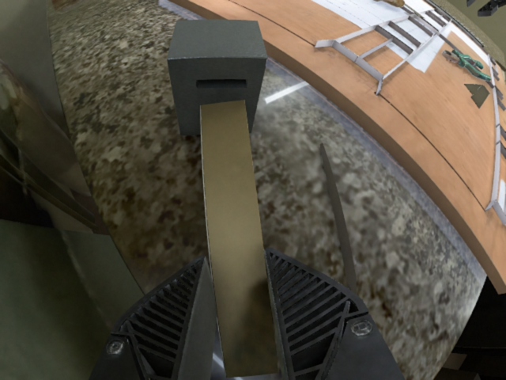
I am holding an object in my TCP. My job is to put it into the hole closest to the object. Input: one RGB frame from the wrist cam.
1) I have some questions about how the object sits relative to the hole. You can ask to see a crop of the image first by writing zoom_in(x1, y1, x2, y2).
zoom_in(100, 20, 350, 270)
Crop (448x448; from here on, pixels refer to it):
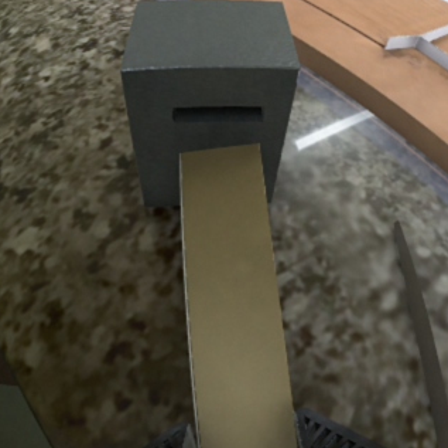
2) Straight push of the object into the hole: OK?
Not yet. Tilt the object's rear end 7 deg toward the camera, pivoting on its leading end. Turn it 8 deg clockwise, as seen from its rear end. Then push it straight in.
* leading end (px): x=219, y=148
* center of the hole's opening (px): x=218, y=114
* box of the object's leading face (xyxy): [180, 143, 258, 154]
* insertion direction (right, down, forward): [-0.11, -0.92, 0.38]
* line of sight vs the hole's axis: 42 deg
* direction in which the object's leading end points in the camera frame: [-0.12, -0.96, 0.27]
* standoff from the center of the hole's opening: 1.51 cm
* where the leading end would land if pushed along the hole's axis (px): x=217, y=115
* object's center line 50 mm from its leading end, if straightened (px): x=228, y=304
